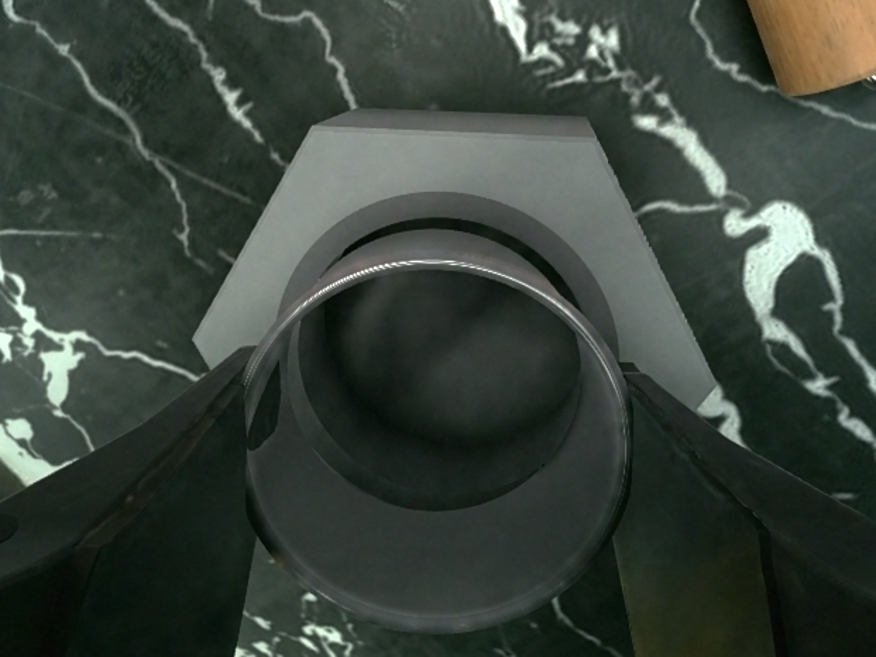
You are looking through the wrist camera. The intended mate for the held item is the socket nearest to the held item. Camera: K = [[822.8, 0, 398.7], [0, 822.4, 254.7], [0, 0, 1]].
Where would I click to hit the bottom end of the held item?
[432, 375]
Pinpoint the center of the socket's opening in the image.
[440, 362]
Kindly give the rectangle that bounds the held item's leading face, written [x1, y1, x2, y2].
[286, 229, 583, 512]
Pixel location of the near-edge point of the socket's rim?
[486, 225]
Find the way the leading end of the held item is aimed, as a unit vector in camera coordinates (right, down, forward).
[0.05, -0.19, 0.98]
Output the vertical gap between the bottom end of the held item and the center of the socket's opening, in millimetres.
7.9
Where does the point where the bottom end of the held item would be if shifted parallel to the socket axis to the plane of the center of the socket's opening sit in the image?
[438, 360]
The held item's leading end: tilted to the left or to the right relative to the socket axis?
Left
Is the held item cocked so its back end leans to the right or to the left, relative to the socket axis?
Right
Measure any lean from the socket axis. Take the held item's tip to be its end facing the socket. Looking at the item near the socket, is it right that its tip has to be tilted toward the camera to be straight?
Yes
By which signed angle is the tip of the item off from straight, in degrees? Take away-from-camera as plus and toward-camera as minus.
+6°
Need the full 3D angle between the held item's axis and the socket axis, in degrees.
8
